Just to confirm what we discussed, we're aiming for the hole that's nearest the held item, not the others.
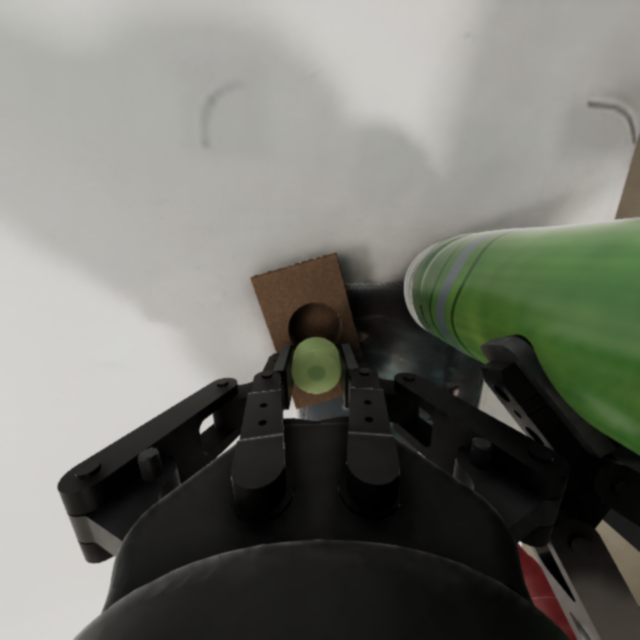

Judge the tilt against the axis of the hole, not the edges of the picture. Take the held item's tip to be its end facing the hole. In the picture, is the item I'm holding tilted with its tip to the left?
No
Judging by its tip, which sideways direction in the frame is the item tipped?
Right
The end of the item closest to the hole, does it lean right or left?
It leans right.
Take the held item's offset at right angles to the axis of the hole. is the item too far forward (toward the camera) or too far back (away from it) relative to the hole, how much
too far back, 17 mm
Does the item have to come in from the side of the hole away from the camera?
Yes
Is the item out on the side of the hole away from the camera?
Yes
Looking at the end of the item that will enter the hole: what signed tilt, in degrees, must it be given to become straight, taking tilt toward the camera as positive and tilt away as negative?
-3°
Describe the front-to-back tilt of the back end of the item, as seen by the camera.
Leaning away from the camera
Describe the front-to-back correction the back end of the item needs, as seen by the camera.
Leaning toward the camera
